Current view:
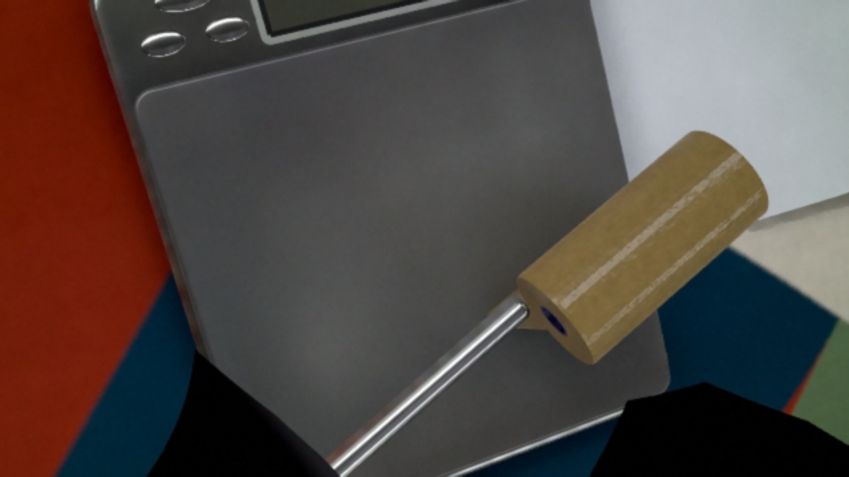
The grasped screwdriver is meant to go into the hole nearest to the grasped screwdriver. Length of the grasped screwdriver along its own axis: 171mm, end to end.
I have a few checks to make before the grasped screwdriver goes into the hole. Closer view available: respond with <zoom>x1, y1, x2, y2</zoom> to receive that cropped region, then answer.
<zoom>320, 170, 570, 420</zoom>
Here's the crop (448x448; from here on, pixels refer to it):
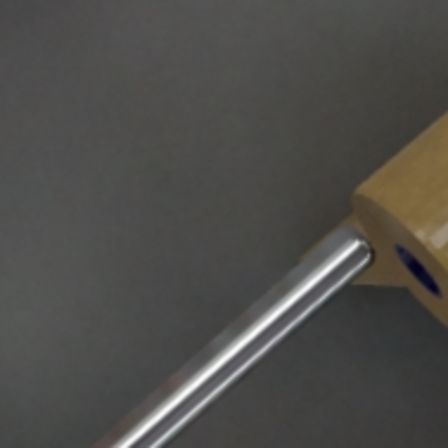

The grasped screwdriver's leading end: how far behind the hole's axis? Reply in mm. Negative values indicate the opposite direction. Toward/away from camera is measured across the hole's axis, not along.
1.7
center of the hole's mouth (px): [418, 271]
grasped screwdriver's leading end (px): [363, 239]
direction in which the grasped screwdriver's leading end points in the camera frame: [0.75, -0.64, 0.16]
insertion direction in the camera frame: [0.77, -0.63, 0.15]
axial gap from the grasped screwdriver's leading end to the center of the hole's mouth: 1.5 mm
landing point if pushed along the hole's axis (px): [376, 228]
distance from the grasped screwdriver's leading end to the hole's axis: 5.6 mm
